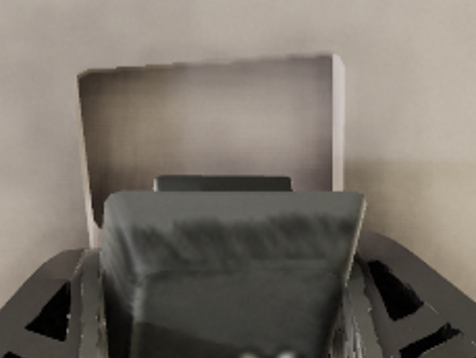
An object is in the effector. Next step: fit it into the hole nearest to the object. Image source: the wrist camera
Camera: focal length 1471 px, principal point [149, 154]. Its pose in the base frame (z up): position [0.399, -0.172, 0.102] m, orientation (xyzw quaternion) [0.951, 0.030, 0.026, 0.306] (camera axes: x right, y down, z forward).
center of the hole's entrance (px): [213, 171]
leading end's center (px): [216, 223]
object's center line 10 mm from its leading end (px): [231, 328]
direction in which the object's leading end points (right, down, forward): [-0.07, -0.70, 0.71]
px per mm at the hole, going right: 13.2
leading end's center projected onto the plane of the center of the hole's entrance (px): [213, 192]
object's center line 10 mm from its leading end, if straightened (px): [226, 313]
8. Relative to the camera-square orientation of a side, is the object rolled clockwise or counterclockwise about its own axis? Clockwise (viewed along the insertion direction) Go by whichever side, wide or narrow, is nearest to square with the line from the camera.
clockwise
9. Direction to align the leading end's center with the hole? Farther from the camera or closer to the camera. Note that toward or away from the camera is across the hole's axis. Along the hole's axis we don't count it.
closer
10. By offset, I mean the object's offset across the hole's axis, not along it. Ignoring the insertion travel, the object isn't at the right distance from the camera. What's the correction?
Bring it closer to the camera.
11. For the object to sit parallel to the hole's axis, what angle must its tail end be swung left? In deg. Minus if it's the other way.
1
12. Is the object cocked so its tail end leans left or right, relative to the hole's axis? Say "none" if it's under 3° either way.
none
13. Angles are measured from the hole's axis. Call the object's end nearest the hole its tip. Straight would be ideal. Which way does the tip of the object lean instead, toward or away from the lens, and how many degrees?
Toward the lens, 9°
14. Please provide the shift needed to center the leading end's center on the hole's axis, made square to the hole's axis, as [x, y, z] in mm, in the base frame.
[-0.2, 2.0, 0.0]
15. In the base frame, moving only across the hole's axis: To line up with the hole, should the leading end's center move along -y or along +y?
+y
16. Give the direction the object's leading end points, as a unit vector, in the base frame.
[-0.05, 0.15, -0.99]
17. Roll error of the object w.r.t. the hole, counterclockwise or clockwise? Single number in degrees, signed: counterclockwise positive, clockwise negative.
-8
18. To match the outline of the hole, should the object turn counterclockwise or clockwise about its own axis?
counterclockwise
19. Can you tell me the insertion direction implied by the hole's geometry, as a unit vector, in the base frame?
[0.00, 0.00, -1.00]
